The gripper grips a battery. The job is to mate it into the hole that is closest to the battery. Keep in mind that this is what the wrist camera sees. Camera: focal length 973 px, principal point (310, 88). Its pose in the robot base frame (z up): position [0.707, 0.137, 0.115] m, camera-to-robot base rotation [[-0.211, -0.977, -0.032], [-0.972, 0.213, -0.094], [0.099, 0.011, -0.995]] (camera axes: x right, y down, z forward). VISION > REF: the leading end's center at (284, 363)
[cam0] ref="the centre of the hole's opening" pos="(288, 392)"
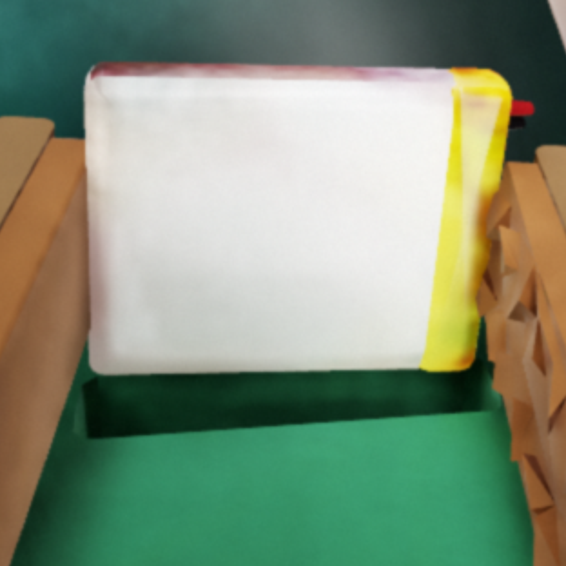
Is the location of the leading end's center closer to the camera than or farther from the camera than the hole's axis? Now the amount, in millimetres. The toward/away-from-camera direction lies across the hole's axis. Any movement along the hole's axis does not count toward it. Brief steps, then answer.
Leading end at (284, 363), hole at (288, 392)
Gap along the axis ≈ 2.5 mm
Pushed straight in, it lands at (284, 393)
Its miss has a component of 0.7 px closer to the camera
Scale that way ≈ 8.12 px/mm
Offset = 0.7 / 8.12 = 0.1 mm
=> 0.1 mm closer
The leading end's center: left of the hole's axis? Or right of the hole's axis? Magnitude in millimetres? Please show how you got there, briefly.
Leading end at (284, 363), hole at (288, 392)
Gap along the axis ≈ 2.5 mm
Pushed straight in, it lands at (284, 393)
Its miss has a component of 3.5 px left
Scale that way ≈ 13.84 px/mm
Offset = 3.5 / 13.84 = 0.3 mm
=> 0.3 mm left
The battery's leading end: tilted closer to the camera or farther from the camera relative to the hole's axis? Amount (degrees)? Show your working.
Leading end at (284, 363)
20 mm back along its center line: (298, 95)
If it were straight, that would be at (279, 96)
The difference has a component of 1.1 px farther from the camera
At about 4.48 px/mm, that's 1.1 / 4.48 = 0.2 mm
Its rear end leans asin(0.2 / 20) = 1° that way, so its leading end points closer to the camera
=> 1° closer
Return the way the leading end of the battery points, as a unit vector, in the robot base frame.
[-0.94, 0.23, -0.27]
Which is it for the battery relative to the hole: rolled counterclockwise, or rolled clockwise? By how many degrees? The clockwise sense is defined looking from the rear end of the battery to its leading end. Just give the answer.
1° counterclockwise
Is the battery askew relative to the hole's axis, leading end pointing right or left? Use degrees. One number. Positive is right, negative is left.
-4
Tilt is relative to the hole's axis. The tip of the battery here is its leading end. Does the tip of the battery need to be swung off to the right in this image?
Yes.
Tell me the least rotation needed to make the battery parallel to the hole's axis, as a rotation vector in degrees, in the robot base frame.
[-1, 0, 4]
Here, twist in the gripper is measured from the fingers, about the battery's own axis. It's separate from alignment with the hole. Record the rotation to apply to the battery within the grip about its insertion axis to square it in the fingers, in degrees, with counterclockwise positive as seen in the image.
-8°
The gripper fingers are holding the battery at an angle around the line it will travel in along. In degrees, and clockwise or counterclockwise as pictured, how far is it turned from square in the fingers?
8 degrees, counterclockwise
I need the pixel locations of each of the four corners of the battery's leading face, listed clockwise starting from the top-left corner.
(93, 351), (461, 345), (477, 375), (87, 384)
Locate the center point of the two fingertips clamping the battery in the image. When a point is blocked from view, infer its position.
(291, 222)
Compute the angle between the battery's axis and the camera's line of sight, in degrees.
58
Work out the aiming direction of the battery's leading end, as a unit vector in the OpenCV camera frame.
[-0.06, 0.96, 0.27]
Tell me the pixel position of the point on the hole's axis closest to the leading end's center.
(287, 362)
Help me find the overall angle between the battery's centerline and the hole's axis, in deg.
4
